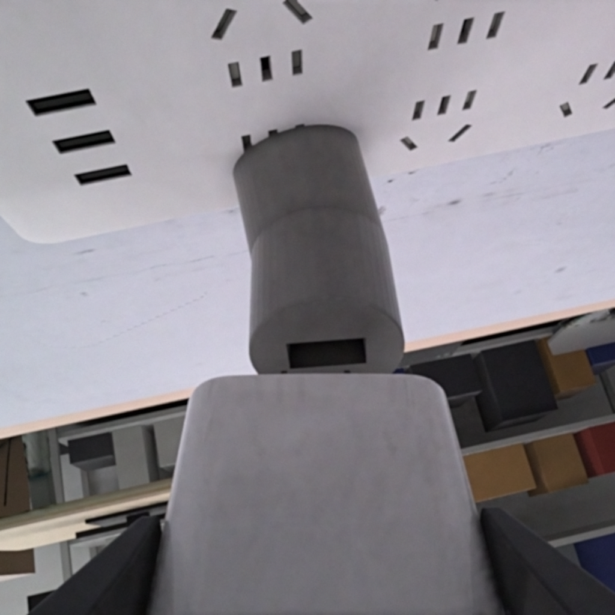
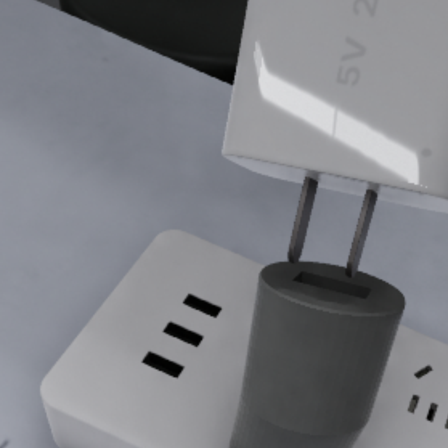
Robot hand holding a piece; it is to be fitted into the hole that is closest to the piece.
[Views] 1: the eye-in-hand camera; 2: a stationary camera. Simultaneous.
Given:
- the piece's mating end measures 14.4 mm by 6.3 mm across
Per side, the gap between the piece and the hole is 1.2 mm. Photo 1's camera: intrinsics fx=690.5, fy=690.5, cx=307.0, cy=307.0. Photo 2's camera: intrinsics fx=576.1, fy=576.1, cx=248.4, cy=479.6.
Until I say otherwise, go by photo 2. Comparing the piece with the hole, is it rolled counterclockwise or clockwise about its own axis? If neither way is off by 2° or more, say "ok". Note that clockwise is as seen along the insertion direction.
clockwise
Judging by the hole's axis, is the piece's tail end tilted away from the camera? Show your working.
If it were straight, the piece would be seen about 75° from end-on
It's seen about 88° from end-on
Its tail end leans 88 - 75 = 13° away from the camera, so its leading end points toward the camera
Answer: yes
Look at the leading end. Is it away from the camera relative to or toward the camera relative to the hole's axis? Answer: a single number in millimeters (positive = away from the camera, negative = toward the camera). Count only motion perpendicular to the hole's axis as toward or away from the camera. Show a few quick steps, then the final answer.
Photo 2: leading end at (320, 270), hole at (332, 284)
Photo 1: leading end at (315, 375), hole at (327, 353)
Let g be the gap along the axis, d the offset away from photo 2's camera, and s the offset to the right in photo 2
s ≈ -3.3 mm
In photo 2 it looks 2.4 mm out along the axis: 0.96 g + 0.28 d = 2.4
In photo 1 it looks 4.5 mm out along the axis: 0.77 g - 0.63 d - 0.11 s = 4.5
Solving: g = 3.3 mm, d = -2.6 mm
Answer: -2.6
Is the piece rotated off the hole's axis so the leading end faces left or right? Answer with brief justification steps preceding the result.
Leading end at (320, 270)
30 mm back along its center line: (360, 111)
If it were straight, that would be at (355, 106)
The difference has a component of 5.0 px right
At about 5.25 px/mm, that's 5.0 / 5.25 = 1.0 mm
Its tail end leans asin(1.0 / 30) = 2° that way, so its leading end points left
Answer: left
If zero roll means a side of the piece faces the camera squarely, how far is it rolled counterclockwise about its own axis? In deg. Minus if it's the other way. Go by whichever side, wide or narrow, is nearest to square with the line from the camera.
-15
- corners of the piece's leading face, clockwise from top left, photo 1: (281, 366), (349, 365), (348, 385), (281, 385)
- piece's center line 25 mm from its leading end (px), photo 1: (318, 462)
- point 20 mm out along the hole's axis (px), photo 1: (332, 433)
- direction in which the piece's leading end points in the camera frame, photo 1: [-0.01, -0.55, 0.84]
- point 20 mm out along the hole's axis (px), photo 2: (355, 186)
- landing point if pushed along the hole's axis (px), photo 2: (317, 285)
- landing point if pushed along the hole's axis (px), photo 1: (314, 363)
